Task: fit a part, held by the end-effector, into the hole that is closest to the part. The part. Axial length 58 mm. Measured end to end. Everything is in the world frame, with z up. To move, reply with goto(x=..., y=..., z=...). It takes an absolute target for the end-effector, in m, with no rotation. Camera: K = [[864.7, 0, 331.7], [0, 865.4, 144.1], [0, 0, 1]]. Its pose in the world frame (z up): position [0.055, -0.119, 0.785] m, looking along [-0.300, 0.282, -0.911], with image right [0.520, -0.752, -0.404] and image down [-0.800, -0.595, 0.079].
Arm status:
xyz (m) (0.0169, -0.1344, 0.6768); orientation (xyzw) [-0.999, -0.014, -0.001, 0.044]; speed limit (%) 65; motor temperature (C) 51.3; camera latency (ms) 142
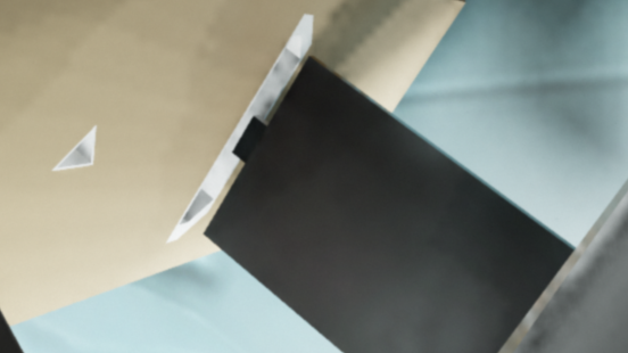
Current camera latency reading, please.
142 ms

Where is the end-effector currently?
(0.0169, -0.1344, 0.6768)
